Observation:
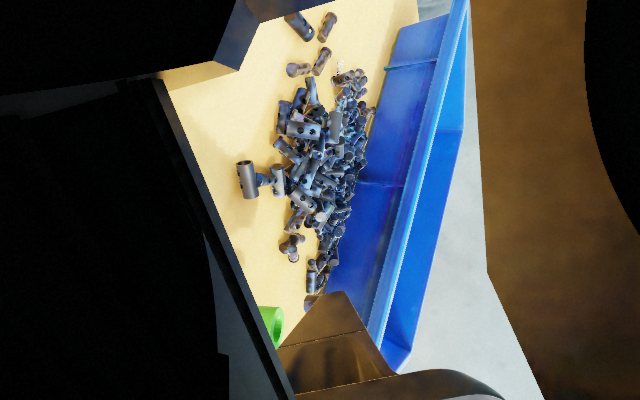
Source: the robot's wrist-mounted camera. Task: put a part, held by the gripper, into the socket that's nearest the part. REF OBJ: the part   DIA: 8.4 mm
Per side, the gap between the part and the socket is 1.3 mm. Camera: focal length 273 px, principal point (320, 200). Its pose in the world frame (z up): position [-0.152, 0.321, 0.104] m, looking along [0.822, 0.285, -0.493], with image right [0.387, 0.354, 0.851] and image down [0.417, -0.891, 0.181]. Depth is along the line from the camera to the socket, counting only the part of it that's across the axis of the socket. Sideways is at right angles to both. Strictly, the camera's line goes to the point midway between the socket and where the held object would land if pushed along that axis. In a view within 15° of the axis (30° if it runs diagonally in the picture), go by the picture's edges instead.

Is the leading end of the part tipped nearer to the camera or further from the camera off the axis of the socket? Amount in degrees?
Further, 14°
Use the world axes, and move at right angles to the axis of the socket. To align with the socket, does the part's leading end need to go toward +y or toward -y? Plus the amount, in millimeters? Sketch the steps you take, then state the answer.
Move toward the bottom of the picture ≈ 11.5 mm, along [0.03, -0.95, 0.31]
Move further from the camera ≈ 4.0 mm, along [0.98, -0.04, -0.21]
y: 11.5 × -0.95 + 4.0 × -0.04 = -11.1 mm
Final answer: -y, 11.1 mm
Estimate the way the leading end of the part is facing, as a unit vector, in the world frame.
[0.04, -0.28, -0.96]
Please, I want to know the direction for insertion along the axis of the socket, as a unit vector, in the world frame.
[-0.21, -0.31, -0.93]
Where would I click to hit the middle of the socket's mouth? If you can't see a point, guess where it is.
(277, 329)
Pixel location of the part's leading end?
(307, 304)
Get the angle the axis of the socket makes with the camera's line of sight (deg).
71°
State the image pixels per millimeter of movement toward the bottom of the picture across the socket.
2.4
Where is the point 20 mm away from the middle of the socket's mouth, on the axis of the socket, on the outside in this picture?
(320, 332)
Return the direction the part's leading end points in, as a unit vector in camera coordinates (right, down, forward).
[-0.90, 0.10, 0.42]
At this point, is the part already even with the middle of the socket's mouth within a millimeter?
No
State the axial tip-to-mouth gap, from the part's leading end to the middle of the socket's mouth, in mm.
14.2 mm
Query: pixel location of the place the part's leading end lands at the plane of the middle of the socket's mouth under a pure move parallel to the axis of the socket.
(278, 302)
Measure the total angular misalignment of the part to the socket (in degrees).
14°
